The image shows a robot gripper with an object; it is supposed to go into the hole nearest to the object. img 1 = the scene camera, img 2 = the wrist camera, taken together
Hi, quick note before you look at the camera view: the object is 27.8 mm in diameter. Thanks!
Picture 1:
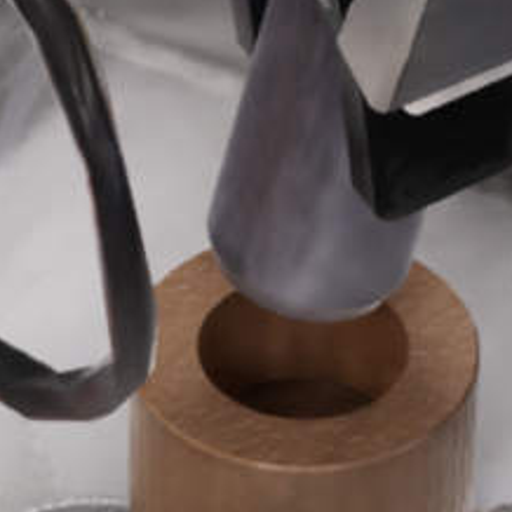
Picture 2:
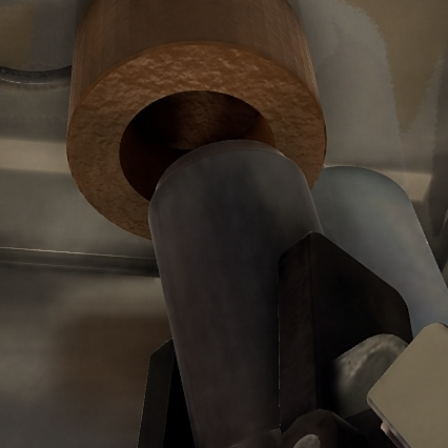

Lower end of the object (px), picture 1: (301, 265)
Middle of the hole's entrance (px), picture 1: (303, 345)
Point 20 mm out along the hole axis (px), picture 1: (305, 234)
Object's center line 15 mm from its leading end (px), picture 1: (327, 177)
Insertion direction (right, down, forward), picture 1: [0.00, 0.75, 0.66]
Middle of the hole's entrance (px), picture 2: (198, 155)
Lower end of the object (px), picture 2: (223, 185)
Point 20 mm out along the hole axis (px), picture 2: (203, 232)
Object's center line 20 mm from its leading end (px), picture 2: (248, 281)
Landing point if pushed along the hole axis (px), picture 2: (219, 146)
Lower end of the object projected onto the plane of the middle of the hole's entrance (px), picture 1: (300, 324)
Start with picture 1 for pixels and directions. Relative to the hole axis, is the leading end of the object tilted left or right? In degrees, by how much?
13° left
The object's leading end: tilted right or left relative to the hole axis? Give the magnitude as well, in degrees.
13° left
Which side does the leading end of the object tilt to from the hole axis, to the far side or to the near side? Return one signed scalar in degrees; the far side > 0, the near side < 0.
-4
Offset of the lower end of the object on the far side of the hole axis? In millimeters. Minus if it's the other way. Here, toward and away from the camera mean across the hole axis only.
4.3
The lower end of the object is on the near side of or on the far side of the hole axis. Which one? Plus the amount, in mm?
4.3 mm to the far side
